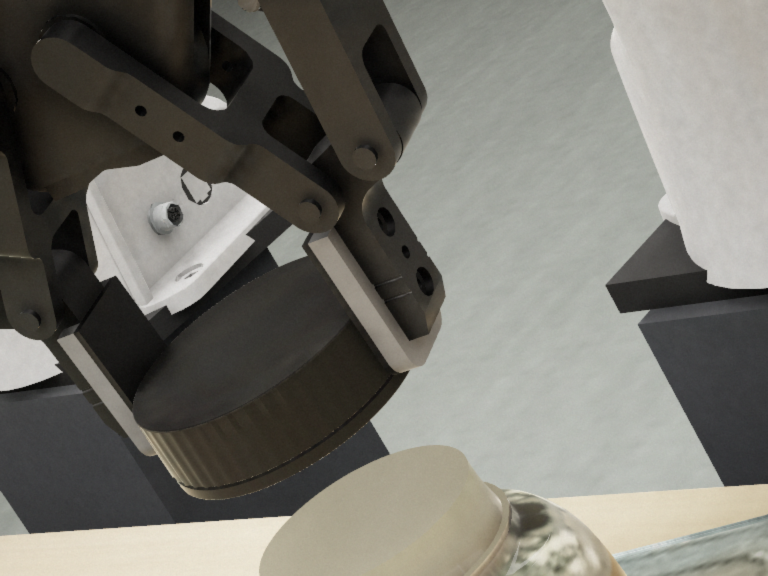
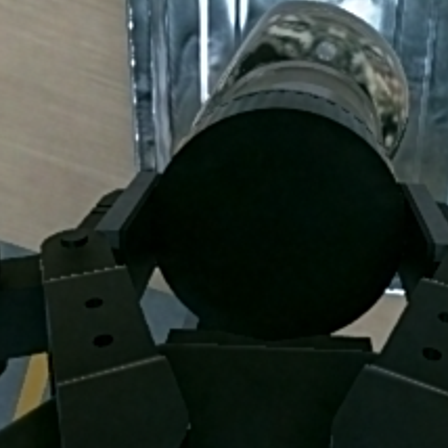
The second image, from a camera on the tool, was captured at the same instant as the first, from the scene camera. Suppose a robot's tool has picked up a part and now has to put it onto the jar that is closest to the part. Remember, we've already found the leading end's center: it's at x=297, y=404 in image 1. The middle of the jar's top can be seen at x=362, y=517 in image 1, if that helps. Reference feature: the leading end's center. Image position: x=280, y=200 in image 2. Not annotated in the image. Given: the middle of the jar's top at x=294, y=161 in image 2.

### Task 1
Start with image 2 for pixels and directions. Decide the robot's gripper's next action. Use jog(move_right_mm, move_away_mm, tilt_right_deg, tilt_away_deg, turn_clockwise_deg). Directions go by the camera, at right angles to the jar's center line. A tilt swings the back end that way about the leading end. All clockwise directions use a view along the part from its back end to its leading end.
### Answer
jog(3.3, 3.3, -1, 5, 0)
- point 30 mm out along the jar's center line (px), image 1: x=299, y=412
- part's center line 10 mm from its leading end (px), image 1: x=273, y=370
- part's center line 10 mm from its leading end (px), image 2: x=279, y=216
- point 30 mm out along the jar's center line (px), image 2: x=292, y=205
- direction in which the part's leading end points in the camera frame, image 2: [0.01, -0.22, 0.97]
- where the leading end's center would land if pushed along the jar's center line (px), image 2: x=285, y=151
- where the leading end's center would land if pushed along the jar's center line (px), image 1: x=369, y=522
